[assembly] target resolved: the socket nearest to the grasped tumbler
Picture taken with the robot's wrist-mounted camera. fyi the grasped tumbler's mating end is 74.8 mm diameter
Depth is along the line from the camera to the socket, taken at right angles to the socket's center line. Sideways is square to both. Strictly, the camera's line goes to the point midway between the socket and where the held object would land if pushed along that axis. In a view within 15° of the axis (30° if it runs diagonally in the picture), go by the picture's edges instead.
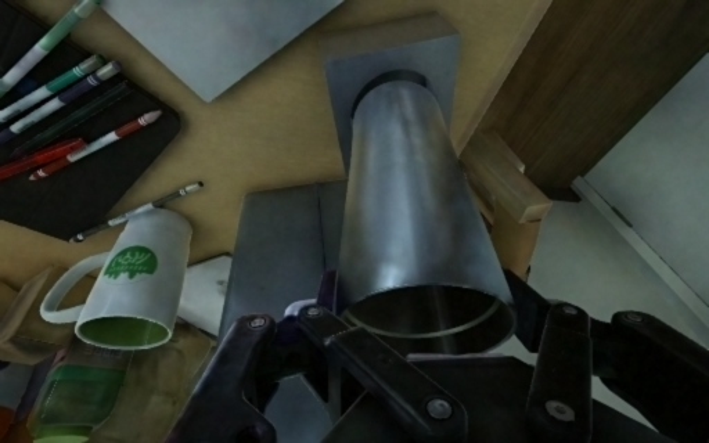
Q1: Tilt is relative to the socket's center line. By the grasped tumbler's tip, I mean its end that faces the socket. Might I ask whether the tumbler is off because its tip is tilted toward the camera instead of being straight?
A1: No
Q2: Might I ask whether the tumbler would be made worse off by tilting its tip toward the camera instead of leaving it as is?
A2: No
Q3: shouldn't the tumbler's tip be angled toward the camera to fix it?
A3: yes
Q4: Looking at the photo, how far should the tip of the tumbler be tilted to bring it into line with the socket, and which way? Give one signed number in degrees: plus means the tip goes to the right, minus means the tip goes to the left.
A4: -8.1°
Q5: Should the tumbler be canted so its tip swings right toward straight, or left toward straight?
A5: Left
